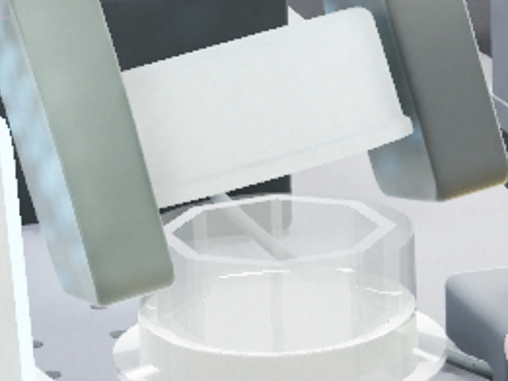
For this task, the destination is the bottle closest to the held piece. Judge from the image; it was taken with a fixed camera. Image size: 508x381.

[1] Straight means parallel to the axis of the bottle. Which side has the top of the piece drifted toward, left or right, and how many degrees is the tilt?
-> Left, 13°
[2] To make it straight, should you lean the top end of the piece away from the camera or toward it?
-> toward
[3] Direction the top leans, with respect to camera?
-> Away from the camera.
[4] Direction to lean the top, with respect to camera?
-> Toward the camera.
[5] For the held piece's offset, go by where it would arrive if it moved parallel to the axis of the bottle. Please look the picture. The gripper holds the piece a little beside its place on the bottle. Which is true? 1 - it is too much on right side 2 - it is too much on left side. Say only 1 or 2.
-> 2
